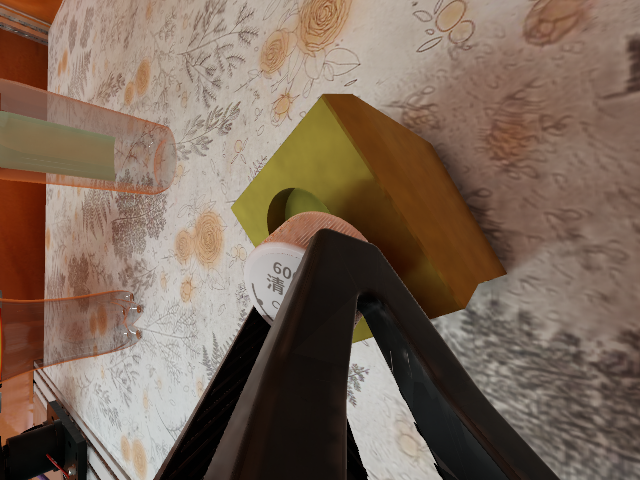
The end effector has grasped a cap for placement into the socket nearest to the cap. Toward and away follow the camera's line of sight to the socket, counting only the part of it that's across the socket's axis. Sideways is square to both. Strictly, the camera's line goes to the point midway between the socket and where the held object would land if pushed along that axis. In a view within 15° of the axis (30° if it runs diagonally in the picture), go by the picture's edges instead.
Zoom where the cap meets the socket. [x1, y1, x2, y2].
[210, 120, 550, 460]
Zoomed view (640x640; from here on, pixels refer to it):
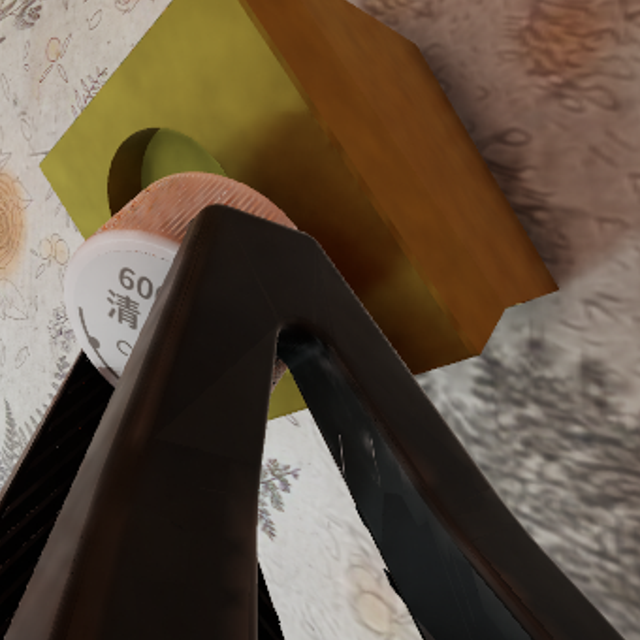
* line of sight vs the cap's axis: 44°
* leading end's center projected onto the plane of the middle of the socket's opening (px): (271, 235)
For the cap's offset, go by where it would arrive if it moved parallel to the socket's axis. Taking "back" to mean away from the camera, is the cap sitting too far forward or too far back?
too far forward
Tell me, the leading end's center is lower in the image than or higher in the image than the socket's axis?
lower
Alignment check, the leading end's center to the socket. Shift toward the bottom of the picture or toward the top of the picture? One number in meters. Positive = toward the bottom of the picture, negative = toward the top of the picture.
-0.011
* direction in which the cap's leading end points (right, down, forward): [0.47, -0.46, 0.75]
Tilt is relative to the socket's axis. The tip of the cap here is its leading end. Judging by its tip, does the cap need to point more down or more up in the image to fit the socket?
down
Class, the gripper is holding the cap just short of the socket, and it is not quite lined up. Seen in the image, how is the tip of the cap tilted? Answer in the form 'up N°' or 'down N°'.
up 11°
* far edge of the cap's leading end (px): (152, 303)
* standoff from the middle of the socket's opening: 0.014 m
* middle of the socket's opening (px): (170, 214)
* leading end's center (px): (217, 271)
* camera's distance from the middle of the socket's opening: 10.3 cm
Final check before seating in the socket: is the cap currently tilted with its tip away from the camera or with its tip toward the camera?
It is tilted with its tip 3° away from the camera.
